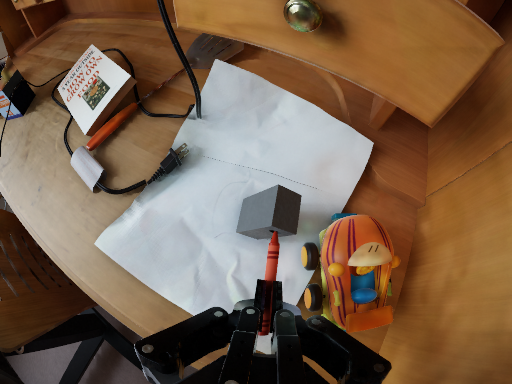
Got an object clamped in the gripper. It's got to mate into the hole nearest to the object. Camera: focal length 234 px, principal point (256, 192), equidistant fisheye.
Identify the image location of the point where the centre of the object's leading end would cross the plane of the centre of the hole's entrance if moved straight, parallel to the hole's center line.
(276, 229)

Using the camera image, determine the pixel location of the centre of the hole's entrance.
(275, 232)

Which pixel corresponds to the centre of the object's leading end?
(275, 231)

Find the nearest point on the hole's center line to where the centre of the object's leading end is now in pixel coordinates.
(274, 233)

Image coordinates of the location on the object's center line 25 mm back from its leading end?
(272, 261)

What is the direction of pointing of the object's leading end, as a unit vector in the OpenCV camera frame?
[0.12, -0.93, 0.35]

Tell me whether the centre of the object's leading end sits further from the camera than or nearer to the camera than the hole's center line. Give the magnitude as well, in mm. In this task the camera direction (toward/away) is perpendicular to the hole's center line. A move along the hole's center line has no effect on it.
Can't tell exactly from this view: somewhere between 12.0 mm nearer and 4.0 mm further. A closer look or another angle would help.

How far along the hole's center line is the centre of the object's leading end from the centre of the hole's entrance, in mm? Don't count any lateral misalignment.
1.3 mm

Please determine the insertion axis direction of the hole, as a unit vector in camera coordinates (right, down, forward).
[0.19, -0.90, 0.38]

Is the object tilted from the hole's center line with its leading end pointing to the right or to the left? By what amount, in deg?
4° left

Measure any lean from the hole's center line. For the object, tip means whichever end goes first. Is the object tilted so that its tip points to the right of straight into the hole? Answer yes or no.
no

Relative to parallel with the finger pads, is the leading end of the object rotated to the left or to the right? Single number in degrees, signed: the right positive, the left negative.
1

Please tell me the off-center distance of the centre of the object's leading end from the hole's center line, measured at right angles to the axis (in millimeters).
7.9

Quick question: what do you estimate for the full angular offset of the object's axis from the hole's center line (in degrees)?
4
